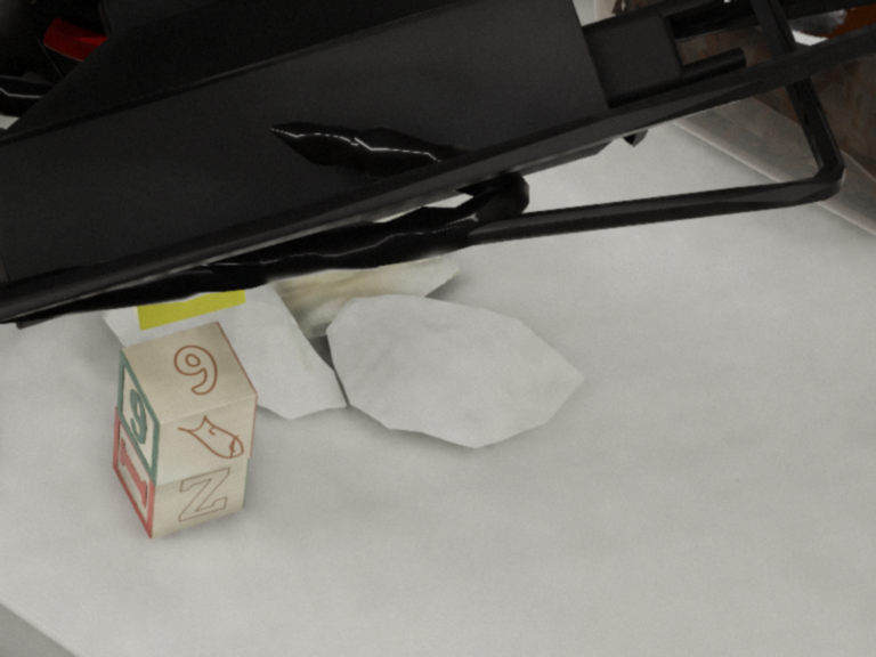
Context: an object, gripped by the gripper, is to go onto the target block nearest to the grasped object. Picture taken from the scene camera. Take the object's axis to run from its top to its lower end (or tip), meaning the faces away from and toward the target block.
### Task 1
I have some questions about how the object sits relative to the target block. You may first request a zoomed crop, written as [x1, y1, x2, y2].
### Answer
[0, 120, 380, 500]
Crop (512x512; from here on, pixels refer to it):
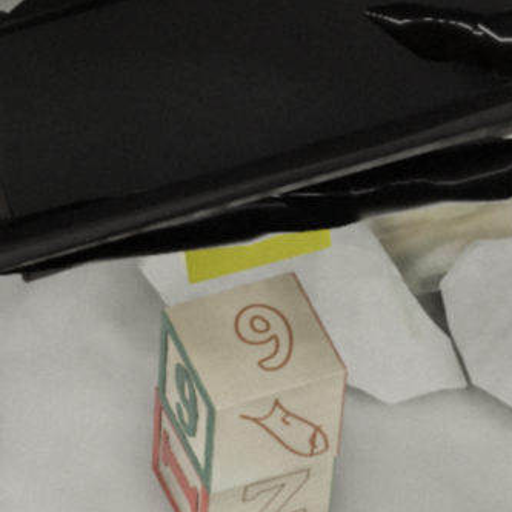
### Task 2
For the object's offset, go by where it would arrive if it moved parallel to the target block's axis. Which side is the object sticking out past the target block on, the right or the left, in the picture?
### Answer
left
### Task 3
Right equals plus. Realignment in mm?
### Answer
10 mm
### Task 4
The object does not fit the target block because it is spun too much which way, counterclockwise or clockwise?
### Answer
clockwise
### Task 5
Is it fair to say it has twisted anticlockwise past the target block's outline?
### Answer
No
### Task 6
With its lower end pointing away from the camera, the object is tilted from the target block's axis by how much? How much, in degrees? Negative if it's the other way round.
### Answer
4
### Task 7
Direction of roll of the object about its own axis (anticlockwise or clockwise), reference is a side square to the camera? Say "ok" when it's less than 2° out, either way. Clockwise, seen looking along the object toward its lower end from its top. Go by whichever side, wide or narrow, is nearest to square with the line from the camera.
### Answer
Anticlockwise
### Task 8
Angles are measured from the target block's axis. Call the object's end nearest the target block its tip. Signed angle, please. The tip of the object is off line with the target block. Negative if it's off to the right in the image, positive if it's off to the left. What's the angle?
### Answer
-6°
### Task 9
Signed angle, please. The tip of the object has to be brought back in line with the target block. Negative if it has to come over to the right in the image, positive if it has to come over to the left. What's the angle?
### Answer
6°
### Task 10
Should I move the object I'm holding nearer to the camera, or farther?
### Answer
I should move it nearer.
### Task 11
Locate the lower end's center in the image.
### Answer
(219, 154)
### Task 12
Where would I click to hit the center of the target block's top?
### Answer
(254, 338)
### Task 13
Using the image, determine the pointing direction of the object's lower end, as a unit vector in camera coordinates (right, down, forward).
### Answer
[-0.01, 0.60, 0.80]
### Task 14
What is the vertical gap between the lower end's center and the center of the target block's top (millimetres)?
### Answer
41
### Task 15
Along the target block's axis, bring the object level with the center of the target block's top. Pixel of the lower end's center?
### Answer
(212, 284)
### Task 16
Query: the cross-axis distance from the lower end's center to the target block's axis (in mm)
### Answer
17
